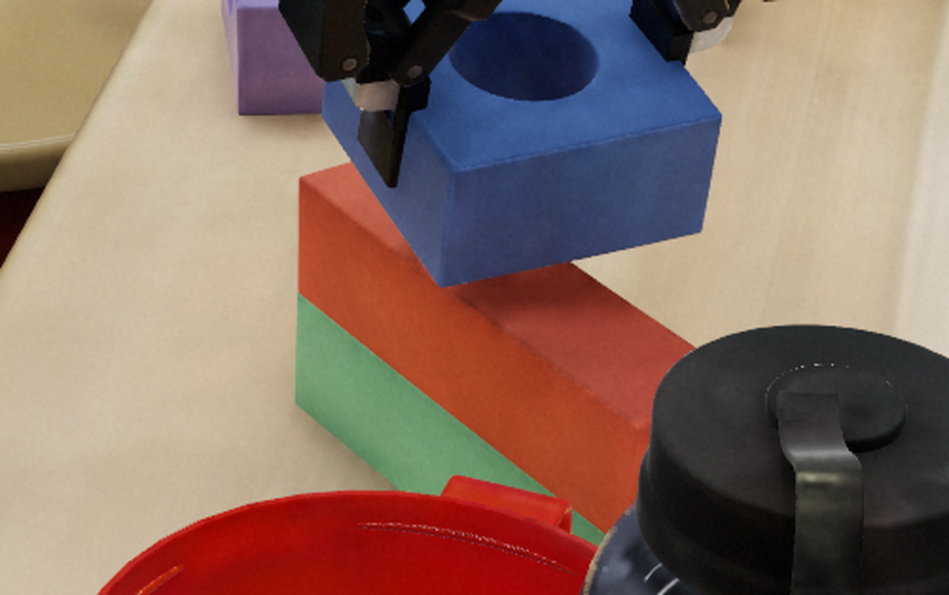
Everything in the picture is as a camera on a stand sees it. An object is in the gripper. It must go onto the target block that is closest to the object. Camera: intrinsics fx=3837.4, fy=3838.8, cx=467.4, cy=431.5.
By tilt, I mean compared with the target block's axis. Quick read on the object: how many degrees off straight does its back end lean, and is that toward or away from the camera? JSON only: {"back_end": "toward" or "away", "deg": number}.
{"back_end": "toward", "deg": 7.6}
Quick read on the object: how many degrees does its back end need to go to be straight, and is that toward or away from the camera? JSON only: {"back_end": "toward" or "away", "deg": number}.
{"back_end": "away", "deg": 7.6}
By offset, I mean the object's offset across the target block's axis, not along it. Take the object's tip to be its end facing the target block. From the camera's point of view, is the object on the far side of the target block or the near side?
The far side
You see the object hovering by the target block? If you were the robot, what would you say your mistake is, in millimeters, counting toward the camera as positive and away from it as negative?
-4.5 mm
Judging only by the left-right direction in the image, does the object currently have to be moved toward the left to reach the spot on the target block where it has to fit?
No
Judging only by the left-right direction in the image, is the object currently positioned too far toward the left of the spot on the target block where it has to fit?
Yes
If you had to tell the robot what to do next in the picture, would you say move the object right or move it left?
I'd say move it right.
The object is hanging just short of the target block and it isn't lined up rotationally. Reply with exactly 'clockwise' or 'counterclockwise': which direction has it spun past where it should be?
clockwise
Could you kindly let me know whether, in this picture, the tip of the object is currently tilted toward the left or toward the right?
The tip is tilted toward the left.
